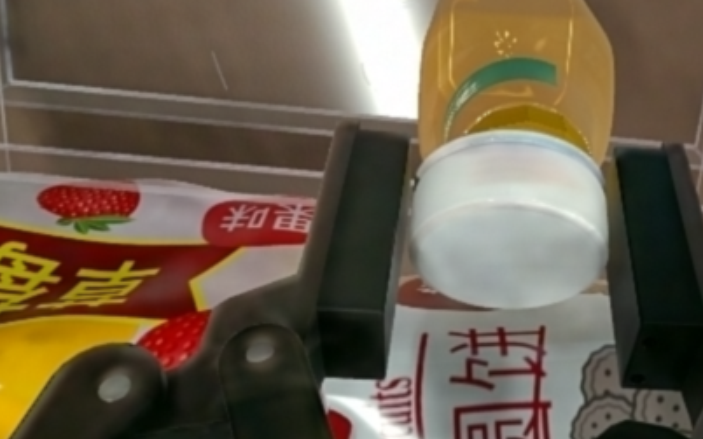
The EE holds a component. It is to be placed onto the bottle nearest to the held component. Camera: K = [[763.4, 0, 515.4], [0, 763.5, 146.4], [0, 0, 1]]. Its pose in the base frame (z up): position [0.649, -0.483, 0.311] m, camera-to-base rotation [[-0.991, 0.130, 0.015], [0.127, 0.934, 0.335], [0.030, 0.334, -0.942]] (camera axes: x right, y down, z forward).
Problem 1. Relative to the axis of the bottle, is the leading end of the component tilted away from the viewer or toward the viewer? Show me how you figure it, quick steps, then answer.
If it were straight, the component would be seen about 23° from end-on
It's seen about 53° from end-on
Its back end leans 53 - 23 = 30° away from the viewer, so its leading end points toward the viewer
Answer: Toward
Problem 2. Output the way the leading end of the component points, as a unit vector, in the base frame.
[-0.10, -0.49, -0.87]
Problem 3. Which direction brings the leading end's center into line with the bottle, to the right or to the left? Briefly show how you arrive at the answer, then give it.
Leading end at [509, 191], bottle at [524, 192]
Gap along the axis ≈ 12.3 mm
Pushed straight on, it lands at [508, 169]
Its miss has a component of 14.1 px to the left
Scale that way ≈ 4.52 px/mm
Offset = 14.1 / 4.52 = 3.1 mm
Answer: Right
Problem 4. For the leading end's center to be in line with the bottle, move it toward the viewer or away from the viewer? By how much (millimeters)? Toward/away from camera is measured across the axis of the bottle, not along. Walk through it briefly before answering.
Leading end at [509, 191], bottle at [524, 192]
Gap along the axis ≈ 12.3 mm
Pushed straight on, it lands at [508, 169]
Its miss has a component of 23.3 px toward the viewer
Scale that way ≈ 4.19 px/mm
Offset = 23.3 / 4.19 = 5.6 mm
Answer: Away, 5.6 mm
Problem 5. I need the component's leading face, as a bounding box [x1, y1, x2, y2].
[413, 128, 605, 243]
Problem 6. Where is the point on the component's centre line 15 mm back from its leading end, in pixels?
[508, 253]
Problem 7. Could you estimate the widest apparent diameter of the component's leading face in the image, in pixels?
191 px
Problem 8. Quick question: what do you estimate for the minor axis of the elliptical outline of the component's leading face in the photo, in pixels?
116 px
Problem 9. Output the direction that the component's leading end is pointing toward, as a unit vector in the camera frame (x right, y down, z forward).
[0.01, -0.76, 0.65]
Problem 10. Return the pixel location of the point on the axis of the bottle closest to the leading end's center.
[526, 215]
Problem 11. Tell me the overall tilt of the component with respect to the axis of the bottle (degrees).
30°
